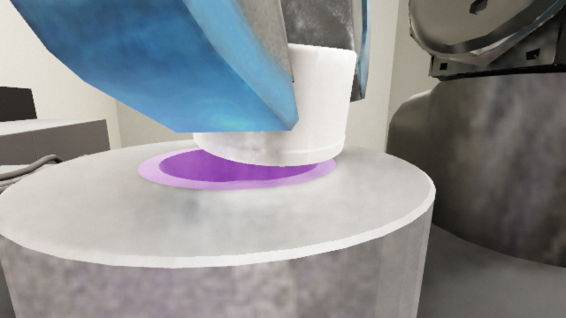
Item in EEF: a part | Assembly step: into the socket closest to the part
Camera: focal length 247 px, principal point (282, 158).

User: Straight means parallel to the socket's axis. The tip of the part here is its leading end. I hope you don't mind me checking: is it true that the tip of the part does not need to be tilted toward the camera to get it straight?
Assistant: No
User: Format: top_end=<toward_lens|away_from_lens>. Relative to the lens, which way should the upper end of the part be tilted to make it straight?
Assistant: top_end=away_from_lens
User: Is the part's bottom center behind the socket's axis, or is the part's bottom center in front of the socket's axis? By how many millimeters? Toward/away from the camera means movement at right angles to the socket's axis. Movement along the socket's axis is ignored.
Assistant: In front, 4.8 mm
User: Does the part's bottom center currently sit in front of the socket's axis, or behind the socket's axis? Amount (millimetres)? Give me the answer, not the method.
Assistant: In front, 4.8 mm
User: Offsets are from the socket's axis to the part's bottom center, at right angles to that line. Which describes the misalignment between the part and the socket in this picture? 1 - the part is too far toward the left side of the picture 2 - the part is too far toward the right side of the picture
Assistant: 2
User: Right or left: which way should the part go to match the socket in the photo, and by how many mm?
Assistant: Left, 8.0 mm
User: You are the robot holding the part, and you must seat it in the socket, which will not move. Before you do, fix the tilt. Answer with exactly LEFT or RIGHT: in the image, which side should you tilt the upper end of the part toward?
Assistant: LEFT
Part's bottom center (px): (269, 135)
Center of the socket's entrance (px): (242, 158)
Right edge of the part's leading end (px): (339, 139)
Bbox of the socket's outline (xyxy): [159, 146, 319, 182]
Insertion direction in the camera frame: [-0.01, 0.98, 0.22]
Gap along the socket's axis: 7.6 mm
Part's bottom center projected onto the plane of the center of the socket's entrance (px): (269, 162)
